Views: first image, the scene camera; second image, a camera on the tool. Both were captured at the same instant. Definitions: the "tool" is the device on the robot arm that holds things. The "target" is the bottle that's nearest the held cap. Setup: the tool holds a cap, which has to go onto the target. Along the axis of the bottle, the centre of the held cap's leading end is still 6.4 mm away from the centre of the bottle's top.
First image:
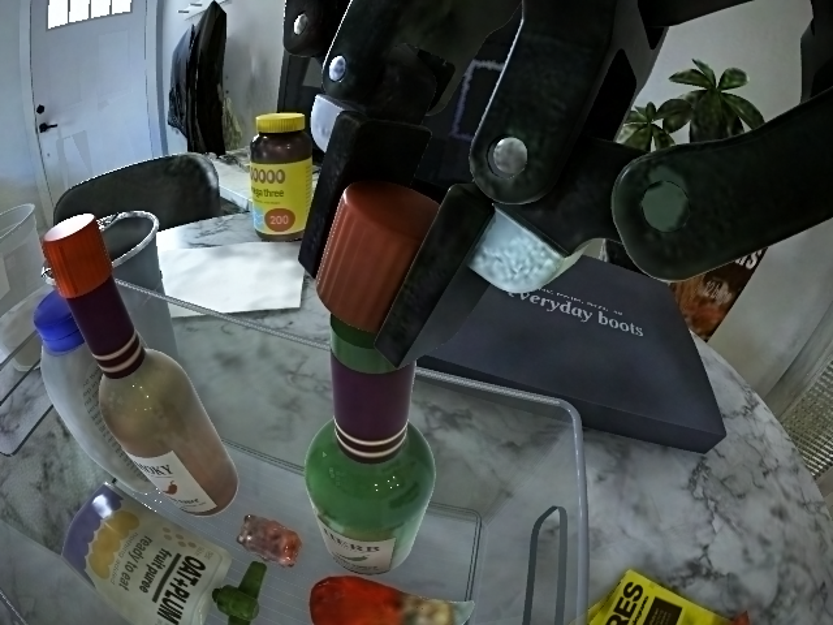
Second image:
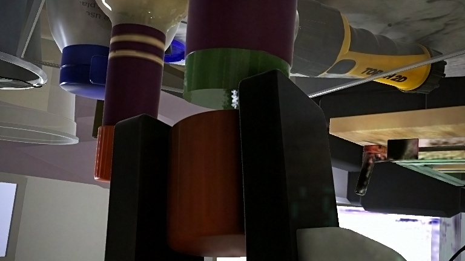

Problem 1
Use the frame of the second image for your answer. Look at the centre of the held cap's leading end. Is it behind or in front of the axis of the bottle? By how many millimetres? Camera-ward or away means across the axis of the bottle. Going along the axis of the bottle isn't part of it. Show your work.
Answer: The second image: leading end at [229, 135], bottle at [235, 102]
The first image: leading end at [368, 293], bottle at [374, 317]
Let g be the gap along the axis, d the offset away from the second image's camera, and s the offset to the right in the second image
s ≈ -0.5 mm
In the second image it looks 6.6 mm out along the axis: 0.98 g + 0.22 d = 6.6
In the first image it looks -1.6 mm across the axis (right is positive): -0.98 d + 0.19 s = -1.6
Solving: g = 6.4 mm, d = 1.5 mm
Final answer: behind, 1.5 mm
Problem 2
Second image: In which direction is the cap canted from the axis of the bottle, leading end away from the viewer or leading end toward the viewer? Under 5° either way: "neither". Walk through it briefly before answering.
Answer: If it were straight, the cap would be seen about 81° from end-on
It's seen about 66° from end-on
Its tail end leans 81 - 66 = 15° toward the viewer, so its leading end points away from the viewer
Final answer: away
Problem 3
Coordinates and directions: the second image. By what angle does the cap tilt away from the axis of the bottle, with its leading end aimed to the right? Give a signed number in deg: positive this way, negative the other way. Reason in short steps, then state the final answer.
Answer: Leading end at [229, 135]
20 mm back along its center line: [232, 236]
If it were straight, that would be at [221, 238]
The difference has a component of 10.7 px to the right
At about 5.41 px/mm, that's 10.7 / 5.41 = 2.0 mm
Its tail end leans asin(2.0 / 20) = 6° that way, so its leading end points to the left
Final answer: -6
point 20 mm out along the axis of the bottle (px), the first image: [379, 238]
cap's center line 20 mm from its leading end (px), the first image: [402, 215]
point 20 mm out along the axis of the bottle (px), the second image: [226, 205]
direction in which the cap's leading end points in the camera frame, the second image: [-0.03, -0.91, 0.41]
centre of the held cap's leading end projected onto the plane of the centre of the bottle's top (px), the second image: [232, 103]
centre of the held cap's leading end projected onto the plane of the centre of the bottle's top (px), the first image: [368, 316]
